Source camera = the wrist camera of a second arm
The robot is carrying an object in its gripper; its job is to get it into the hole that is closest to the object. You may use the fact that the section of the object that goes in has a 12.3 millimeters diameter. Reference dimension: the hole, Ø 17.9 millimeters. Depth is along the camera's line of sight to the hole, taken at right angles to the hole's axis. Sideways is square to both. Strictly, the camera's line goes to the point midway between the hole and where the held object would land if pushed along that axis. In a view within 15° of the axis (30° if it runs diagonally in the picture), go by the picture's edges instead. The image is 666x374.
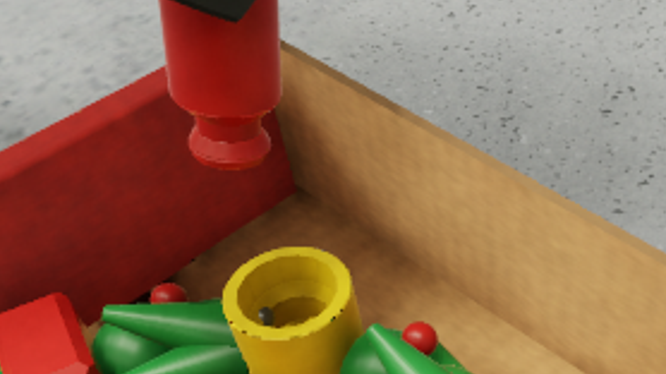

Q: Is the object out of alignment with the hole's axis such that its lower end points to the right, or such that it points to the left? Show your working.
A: Lower end at (231, 153)
10 mm back along its center line: (226, 92)
If it were straight, that would be at (212, 98)
The difference has a component of 15.1 px to the right
At about 6.9 px/mm, that's 15.1 / 6.9 = 2.2 mm
Its top leans asin(2.2 / 10) = 13° that way, so its lower end points to the left
Final answer: Left
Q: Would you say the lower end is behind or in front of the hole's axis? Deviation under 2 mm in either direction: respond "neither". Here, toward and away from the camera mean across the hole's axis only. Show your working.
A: Lower end at (231, 153), hole at (287, 290)
Gap along the axis ≈ 32.2 mm
Pushed straight in, it lands at (279, 294)
Its miss has a component of 2.1 px toward the viewer
Scale that way ≈ 3.79 px/mm
Offset = 2.1 / 3.79 = 0.6 mm
Final answer: neither
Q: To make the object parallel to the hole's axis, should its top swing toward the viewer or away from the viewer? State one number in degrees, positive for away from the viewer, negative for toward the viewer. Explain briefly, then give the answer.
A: If it were straight, the object would be seen about 55° from end-on
It's seen about 61° from end-on
Its top leans 61 - 55 = 6° away from the viewer, so its lower end points toward the viewer
Final answer: -6
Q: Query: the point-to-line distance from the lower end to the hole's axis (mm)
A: 1.8
